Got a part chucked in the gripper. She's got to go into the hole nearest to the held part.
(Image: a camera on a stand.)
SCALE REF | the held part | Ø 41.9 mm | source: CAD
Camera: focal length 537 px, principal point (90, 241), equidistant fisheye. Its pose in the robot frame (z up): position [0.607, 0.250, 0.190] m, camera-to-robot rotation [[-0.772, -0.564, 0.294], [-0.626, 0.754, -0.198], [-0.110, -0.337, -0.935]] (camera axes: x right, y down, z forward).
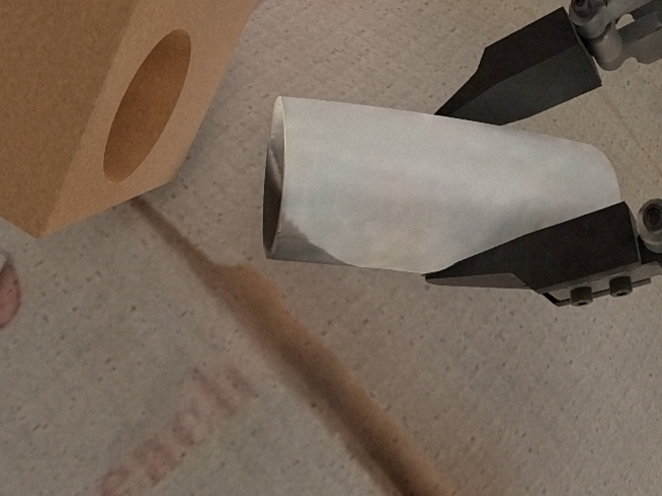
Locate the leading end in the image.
(272, 177)
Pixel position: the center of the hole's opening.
(150, 107)
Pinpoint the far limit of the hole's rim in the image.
(170, 117)
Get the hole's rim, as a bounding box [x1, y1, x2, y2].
[103, 29, 190, 183]
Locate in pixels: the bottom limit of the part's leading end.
(265, 257)
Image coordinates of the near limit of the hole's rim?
(124, 94)
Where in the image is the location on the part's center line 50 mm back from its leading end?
(447, 196)
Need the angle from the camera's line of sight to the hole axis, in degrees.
73.0°
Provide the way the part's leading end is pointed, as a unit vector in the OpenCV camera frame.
[-0.97, -0.09, 0.21]
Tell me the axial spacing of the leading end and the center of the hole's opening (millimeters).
36 mm
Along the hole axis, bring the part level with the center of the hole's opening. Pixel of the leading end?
(153, 115)
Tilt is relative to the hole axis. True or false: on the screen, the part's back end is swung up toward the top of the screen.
True
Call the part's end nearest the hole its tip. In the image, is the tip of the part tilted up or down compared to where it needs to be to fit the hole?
down
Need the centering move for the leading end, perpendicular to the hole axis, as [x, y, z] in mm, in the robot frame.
[-0.1, 1.5, 5.7]
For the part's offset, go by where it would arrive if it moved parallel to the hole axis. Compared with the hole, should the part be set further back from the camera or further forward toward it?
Further forward
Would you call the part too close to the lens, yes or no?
No
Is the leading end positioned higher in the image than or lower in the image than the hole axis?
Lower
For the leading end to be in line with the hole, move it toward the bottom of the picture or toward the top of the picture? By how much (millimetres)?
Up, 1 mm
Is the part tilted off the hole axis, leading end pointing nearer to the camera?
Yes
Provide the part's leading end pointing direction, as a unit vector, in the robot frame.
[0.86, 0.50, -0.06]
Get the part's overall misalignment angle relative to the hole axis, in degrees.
25.0°
